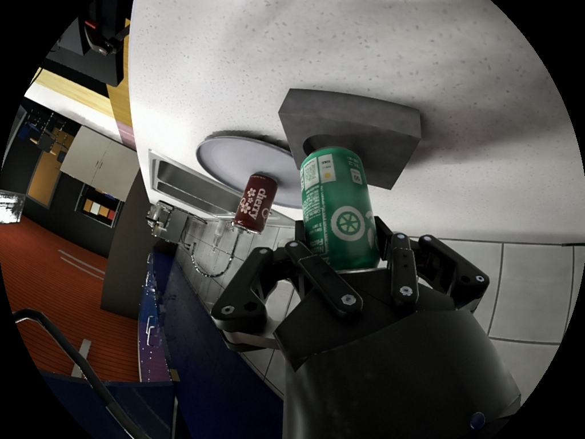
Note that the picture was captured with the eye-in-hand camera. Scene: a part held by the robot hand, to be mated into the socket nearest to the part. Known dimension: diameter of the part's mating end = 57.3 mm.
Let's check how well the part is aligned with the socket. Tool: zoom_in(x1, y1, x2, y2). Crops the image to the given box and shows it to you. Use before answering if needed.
zoom_in(240, 110, 430, 300)
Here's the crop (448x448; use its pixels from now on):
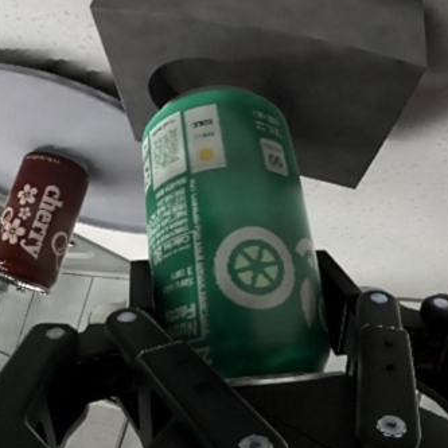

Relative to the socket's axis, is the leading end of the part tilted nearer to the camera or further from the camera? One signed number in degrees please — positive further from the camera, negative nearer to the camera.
9

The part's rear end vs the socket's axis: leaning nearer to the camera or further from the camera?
nearer

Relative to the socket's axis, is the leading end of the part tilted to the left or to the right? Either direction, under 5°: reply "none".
left

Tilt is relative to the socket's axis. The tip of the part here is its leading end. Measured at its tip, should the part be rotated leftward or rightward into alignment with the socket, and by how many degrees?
Rightward, 18°

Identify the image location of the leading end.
(212, 122)

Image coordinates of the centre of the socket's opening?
(216, 103)

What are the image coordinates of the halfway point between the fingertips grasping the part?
(227, 274)

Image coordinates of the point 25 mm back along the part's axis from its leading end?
(220, 175)

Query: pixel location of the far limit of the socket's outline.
(208, 136)

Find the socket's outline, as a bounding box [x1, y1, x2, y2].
[148, 57, 286, 140]

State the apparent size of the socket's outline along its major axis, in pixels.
143

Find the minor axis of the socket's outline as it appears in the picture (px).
77

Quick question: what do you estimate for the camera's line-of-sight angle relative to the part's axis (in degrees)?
53

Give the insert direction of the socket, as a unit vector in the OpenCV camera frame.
[0.29, -0.93, 0.21]

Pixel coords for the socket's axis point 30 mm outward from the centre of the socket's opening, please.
(199, 167)

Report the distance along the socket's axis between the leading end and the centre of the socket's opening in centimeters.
0.95 cm

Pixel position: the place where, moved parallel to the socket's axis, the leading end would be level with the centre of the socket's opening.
(217, 103)
